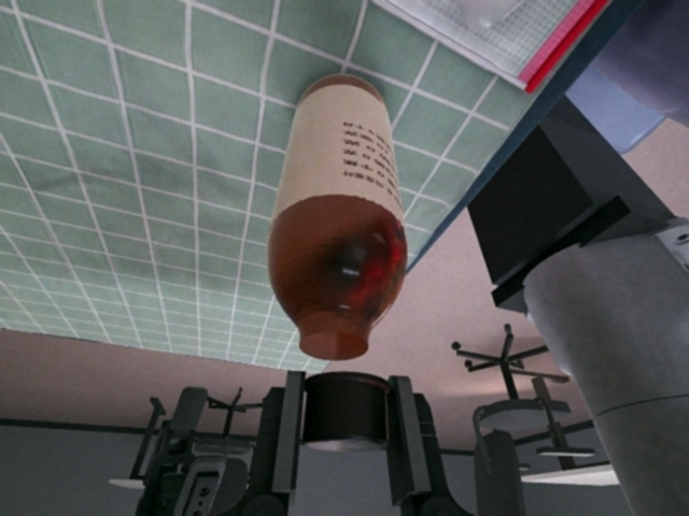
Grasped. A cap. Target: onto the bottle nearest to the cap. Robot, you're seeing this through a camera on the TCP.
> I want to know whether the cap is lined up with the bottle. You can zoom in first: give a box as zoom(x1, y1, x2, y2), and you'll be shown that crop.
zoom(260, 300, 470, 510)
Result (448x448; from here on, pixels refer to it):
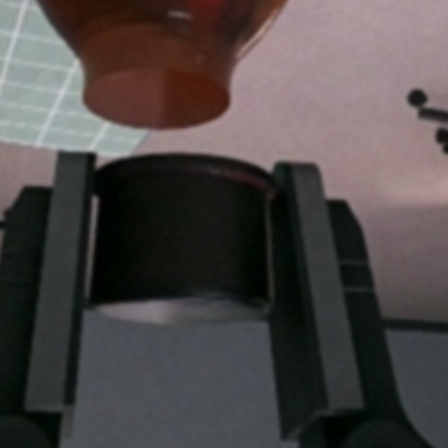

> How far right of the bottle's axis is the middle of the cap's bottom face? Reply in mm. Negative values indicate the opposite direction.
5.1

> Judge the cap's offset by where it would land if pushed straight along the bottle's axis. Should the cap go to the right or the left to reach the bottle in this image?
The left

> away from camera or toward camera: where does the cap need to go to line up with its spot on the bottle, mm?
toward camera, 12.6 mm

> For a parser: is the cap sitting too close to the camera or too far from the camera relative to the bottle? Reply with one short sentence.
It is too far from the camera.

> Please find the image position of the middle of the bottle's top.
[156, 101]

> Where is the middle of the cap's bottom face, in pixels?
[183, 181]

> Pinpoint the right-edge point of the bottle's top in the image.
[231, 103]

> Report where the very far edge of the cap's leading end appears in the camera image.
[181, 205]

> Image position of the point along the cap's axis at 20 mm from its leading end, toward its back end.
[180, 307]

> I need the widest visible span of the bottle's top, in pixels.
149 px

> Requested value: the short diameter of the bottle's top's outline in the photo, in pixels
62 px

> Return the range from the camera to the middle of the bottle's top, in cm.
12.7 cm

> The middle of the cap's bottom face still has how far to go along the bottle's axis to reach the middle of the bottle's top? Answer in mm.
9.7 mm
